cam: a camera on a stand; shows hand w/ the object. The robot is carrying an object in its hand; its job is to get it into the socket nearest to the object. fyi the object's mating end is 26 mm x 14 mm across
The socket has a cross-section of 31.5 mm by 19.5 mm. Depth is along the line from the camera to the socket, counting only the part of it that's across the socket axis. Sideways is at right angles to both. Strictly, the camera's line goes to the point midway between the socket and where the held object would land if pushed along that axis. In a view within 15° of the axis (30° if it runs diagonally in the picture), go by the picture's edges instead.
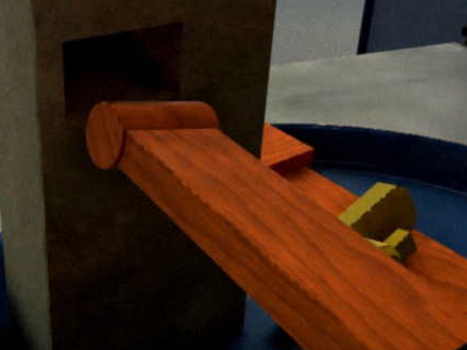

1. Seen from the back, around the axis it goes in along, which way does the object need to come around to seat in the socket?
Counterclockwise
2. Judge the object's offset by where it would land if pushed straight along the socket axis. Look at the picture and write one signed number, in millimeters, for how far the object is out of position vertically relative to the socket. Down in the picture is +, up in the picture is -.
+7.5 mm
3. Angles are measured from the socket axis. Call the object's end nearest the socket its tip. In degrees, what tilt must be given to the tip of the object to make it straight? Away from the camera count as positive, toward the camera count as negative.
+5°
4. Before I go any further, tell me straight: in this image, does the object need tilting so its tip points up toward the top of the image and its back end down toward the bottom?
No
